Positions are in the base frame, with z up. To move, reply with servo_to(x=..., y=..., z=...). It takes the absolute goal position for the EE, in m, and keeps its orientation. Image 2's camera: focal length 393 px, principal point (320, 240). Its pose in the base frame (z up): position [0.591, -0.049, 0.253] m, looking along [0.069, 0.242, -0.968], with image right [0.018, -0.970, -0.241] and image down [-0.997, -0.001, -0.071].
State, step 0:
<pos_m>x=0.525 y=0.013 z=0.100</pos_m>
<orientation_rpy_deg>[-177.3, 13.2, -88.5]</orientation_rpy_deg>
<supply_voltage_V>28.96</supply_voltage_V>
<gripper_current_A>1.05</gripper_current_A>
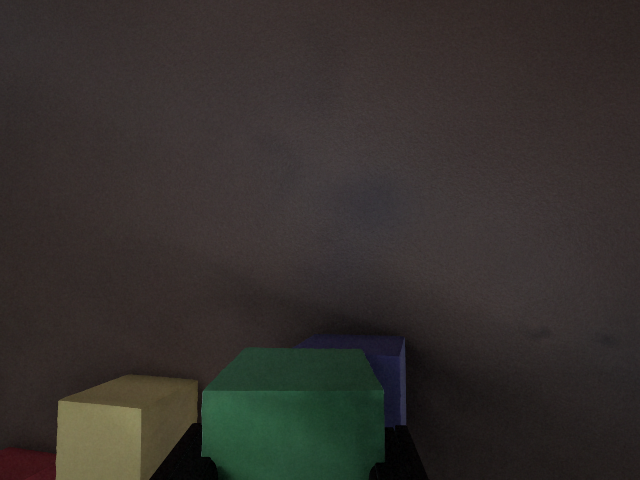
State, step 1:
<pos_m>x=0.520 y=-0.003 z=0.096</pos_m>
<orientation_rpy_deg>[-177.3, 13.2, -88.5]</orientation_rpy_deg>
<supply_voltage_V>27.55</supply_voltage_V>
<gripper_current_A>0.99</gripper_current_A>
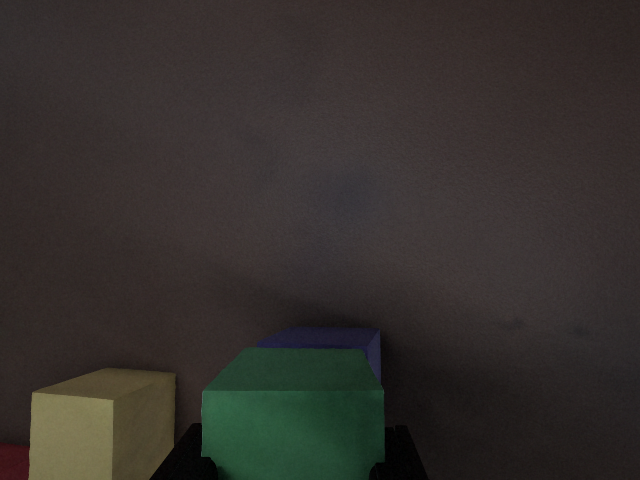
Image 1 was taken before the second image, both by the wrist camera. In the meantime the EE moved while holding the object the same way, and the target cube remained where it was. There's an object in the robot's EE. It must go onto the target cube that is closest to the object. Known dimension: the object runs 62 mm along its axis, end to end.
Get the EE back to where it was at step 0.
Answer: servo_to(x=0.525, y=0.013, z=0.100)
